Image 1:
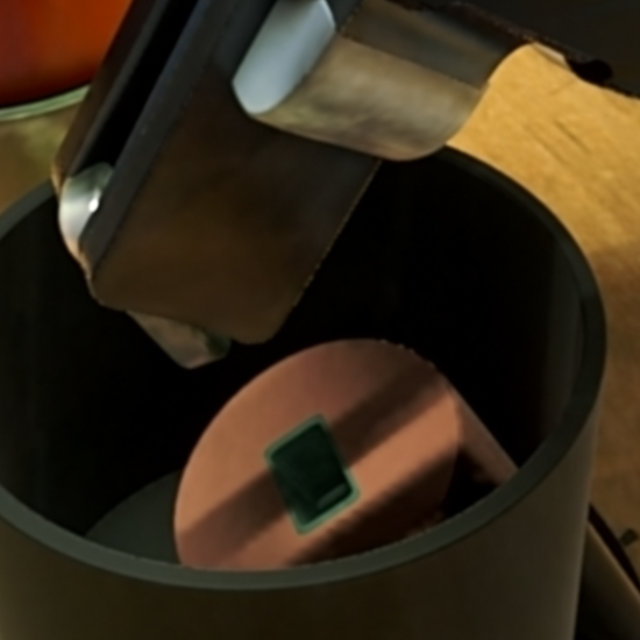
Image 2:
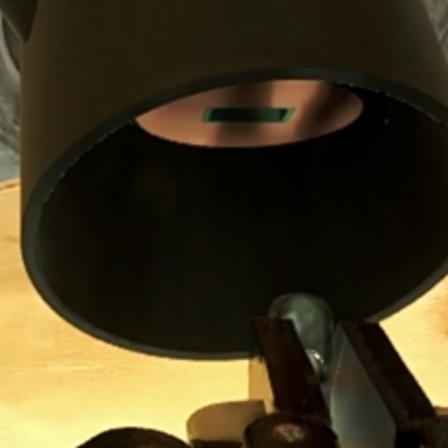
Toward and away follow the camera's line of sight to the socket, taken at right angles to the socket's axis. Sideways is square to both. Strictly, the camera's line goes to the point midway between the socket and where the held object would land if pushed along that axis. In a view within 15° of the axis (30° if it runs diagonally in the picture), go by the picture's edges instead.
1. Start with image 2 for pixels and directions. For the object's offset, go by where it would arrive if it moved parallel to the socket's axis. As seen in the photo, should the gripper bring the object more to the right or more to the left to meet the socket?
It should bring it more to the left.

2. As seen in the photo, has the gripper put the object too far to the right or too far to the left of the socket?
It has put it too far to the right.

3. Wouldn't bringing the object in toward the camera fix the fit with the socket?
No

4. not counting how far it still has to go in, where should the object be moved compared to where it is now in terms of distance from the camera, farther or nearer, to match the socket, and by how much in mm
farther, 3.2 mm

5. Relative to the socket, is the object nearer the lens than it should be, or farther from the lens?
Nearer
